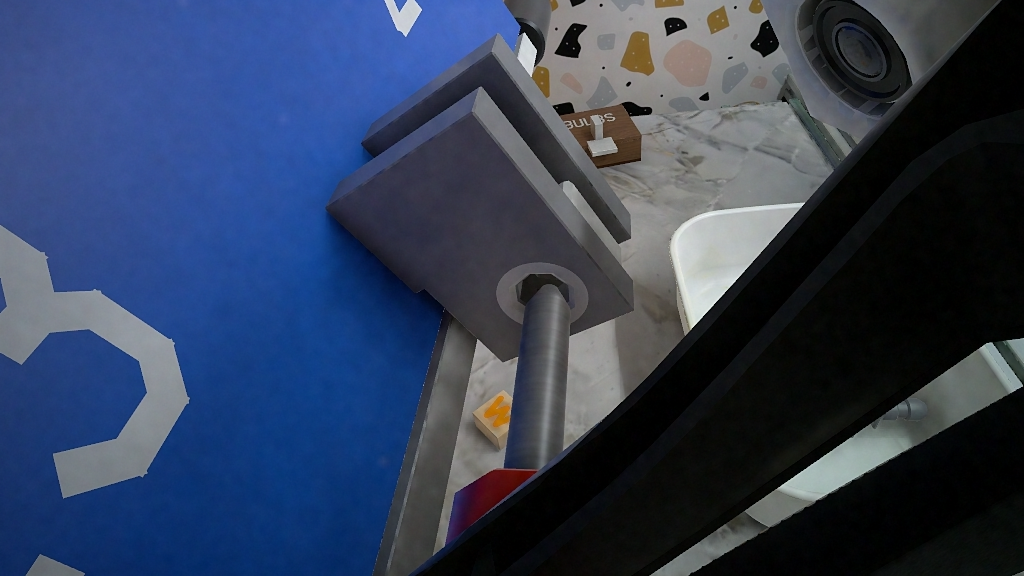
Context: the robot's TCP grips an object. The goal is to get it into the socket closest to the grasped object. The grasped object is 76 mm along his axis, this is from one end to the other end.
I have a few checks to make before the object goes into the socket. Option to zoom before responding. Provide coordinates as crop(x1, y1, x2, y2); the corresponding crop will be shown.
crop(420, 140, 720, 440)
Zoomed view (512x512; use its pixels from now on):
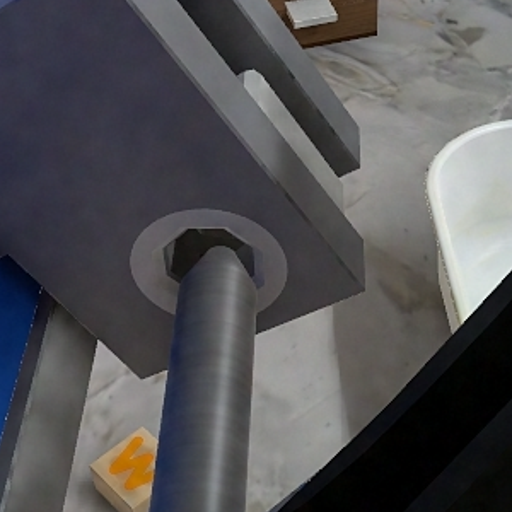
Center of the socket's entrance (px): (208, 268)
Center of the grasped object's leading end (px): (221, 255)
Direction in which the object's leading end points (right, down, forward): [0.11, -0.67, 0.74]
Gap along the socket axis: 6 mm
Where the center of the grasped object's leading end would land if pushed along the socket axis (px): (225, 211)
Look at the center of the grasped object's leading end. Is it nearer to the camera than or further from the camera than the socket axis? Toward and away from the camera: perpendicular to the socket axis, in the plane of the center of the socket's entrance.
Nearer
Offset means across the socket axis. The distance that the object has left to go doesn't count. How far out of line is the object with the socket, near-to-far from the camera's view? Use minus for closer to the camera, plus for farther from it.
-8 mm
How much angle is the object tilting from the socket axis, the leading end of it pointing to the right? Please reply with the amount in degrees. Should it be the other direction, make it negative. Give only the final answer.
-0.3
